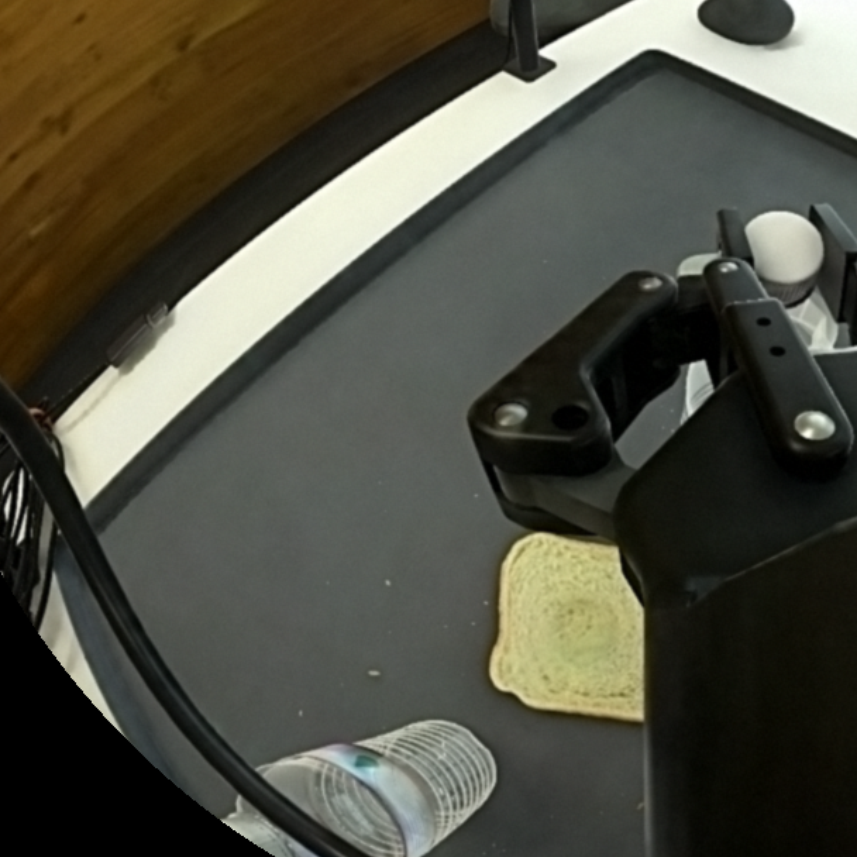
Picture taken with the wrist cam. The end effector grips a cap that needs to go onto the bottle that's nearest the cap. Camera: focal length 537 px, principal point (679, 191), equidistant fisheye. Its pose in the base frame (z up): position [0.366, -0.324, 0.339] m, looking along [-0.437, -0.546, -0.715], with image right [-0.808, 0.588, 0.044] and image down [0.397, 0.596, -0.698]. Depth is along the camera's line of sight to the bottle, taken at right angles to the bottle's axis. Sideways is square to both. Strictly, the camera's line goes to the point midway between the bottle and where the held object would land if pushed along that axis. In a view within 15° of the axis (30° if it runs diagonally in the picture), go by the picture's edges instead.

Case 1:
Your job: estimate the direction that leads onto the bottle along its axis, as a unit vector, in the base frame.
[0.00, 0.00, -1.00]

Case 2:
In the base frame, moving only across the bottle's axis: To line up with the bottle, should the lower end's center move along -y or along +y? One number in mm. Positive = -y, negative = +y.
-16.3

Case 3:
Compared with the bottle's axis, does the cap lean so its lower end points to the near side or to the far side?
Far side

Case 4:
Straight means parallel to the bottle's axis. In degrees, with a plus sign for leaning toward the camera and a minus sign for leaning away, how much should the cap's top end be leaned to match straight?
-8°

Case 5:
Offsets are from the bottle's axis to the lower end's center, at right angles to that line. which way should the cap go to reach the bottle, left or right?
right

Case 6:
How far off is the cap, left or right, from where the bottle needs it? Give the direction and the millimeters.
11.5 mm left

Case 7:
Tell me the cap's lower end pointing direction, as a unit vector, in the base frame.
[-0.12, -0.07, -0.99]

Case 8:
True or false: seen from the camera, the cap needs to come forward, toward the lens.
True

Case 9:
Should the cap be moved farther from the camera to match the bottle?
No
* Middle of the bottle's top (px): (795, 323)
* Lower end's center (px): (775, 272)
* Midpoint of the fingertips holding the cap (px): (772, 233)
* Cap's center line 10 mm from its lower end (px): (779, 256)
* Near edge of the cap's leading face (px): (761, 308)
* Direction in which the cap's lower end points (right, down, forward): [0.01, 0.60, 0.80]
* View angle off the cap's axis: 30 degrees
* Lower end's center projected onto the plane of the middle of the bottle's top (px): (772, 280)
